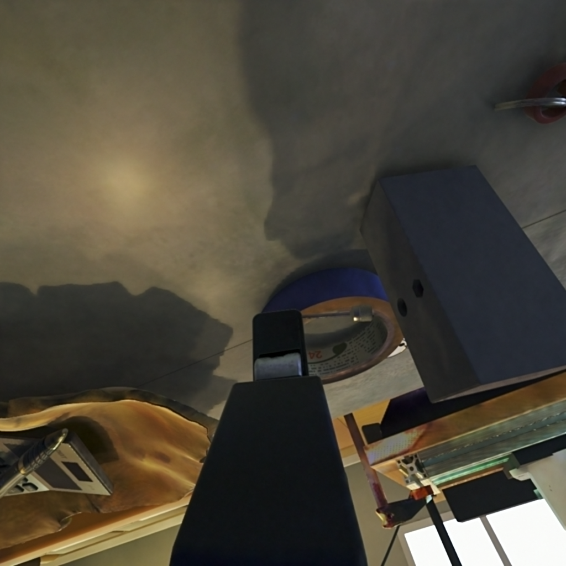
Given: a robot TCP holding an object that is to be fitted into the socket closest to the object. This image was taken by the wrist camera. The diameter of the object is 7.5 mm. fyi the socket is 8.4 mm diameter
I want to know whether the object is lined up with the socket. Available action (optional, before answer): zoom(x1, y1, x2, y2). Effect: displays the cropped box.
zoom(300, 250, 430, 380)
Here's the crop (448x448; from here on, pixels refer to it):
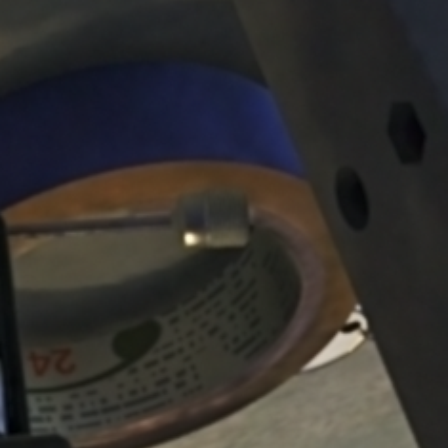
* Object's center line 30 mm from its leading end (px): x=12, y=231
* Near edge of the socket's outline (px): x=367, y=195
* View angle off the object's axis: 80°

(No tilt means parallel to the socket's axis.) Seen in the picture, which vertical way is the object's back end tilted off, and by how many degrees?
Up, 7°

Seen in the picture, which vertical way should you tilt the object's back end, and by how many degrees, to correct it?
Down, 7°

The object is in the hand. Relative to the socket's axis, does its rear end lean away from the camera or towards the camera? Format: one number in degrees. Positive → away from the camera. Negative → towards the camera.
11

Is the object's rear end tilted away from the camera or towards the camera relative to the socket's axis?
Away
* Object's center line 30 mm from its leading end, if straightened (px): x=19, y=260
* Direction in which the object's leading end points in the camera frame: [0.99, -0.08, -0.09]
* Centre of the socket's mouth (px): x=351, y=198
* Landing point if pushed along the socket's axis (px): x=332, y=199
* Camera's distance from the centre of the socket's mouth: 14.9 cm

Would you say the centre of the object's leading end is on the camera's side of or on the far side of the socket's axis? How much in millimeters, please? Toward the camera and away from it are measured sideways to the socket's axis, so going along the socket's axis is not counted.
Far side, 5.3 mm

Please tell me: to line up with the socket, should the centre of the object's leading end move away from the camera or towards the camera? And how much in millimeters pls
Towards, 5.3 mm
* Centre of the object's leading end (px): x=244, y=216
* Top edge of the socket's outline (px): x=343, y=165
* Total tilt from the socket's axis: 14°
